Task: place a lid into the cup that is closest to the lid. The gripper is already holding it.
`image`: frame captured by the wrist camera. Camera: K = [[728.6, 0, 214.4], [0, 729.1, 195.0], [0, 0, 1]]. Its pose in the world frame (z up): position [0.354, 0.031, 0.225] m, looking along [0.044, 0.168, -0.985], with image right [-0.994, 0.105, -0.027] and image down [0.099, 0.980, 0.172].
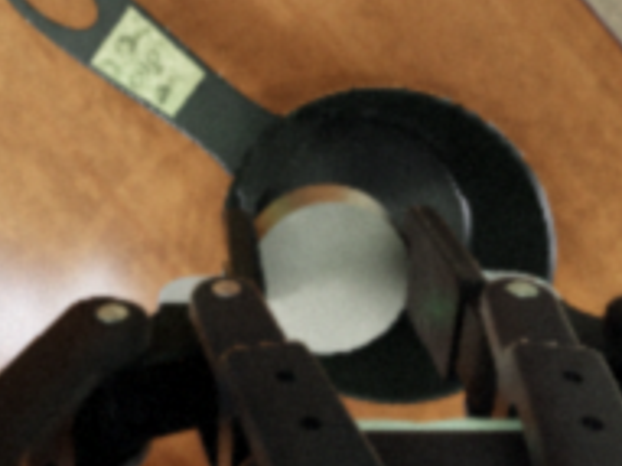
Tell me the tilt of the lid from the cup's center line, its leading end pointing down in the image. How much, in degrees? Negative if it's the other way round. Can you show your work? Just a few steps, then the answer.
Leading end at (322, 262)
10 mm back along its center line: (329, 279)
If it were straight, that would be at (327, 273)
The difference has a component of 5.3 px down in the image
At about 4.36 px/mm, that's 5.3 / 4.36 = 1.2 mm
Its tail end leans asin(1.2 / 10) = 7° that way, so its leading end points up in the image
Answer: -7

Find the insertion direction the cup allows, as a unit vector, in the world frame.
[0.00, 0.00, -1.00]

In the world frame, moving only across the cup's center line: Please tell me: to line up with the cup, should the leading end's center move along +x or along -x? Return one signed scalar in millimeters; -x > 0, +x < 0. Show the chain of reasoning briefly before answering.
Move right ≈ 19.3 mm, along [-0.99, 0.11, 0.00]
Move down in the image ≈ 1.9 mm, along [0.11, 0.99, 0.00]
x: 19.3 × -0.99 + 1.9 × 0.11 = -18.9 mm
Answer: +18.9

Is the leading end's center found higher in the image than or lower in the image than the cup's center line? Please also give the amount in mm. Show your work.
Leading end at (322, 262), cup at (388, 251)
Gap along the axis ≈ 18.2 mm
Pushed straight in, it lands at (314, 243)
Its miss has a component of 7.0 px up in the image
Scale that way ≈ 3.75 px/mm
Offset = 7.0 / 3.75 = 1.9 mm
Answer: higher, 1.9 mm

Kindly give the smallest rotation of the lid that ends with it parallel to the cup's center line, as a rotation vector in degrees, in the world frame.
[7, 2, 0]

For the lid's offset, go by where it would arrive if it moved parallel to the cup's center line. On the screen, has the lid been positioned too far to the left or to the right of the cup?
It has been positioned too far to the left.

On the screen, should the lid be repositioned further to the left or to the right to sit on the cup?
It should be repositioned further to the right.
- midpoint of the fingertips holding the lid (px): (324, 243)
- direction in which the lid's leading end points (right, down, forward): [-0.02, -0.29, 0.96]
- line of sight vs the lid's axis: 24 degrees
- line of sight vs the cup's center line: 18 degrees
